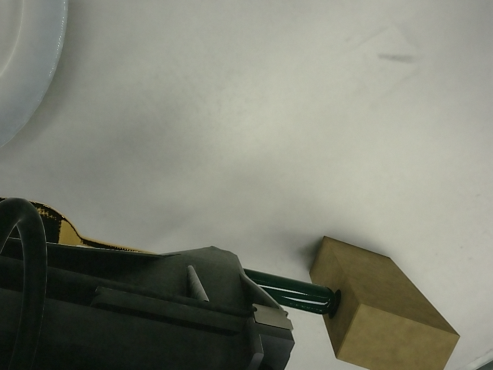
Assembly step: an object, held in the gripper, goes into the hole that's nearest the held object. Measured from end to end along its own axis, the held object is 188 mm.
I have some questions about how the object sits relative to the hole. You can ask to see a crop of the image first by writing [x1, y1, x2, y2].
[250, 250, 370, 370]
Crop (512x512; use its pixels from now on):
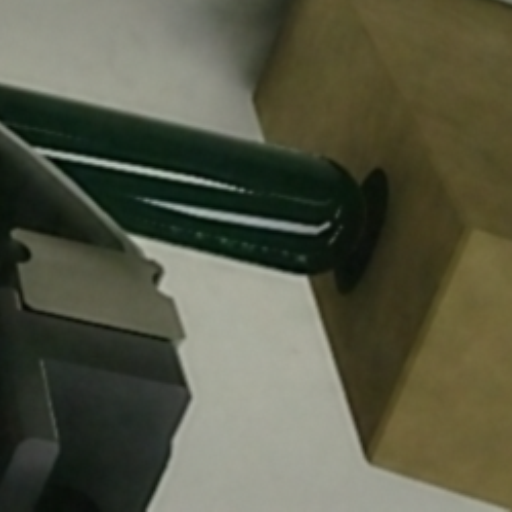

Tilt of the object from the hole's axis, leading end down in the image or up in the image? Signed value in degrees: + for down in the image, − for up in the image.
-4.0

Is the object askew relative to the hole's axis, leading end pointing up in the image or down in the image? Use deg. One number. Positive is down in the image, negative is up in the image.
-4.0

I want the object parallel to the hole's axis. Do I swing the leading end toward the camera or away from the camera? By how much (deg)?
Toward, 8.5 degrees

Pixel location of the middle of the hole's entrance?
(360, 231)

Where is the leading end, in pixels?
(356, 227)

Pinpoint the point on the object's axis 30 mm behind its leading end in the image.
(121, 170)

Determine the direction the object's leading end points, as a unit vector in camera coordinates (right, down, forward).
[0.94, 0.28, 0.20]

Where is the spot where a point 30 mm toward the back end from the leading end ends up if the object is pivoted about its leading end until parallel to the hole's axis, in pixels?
(115, 148)

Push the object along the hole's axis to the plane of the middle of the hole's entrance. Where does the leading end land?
(361, 229)

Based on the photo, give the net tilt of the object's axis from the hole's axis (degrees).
9.4 degrees
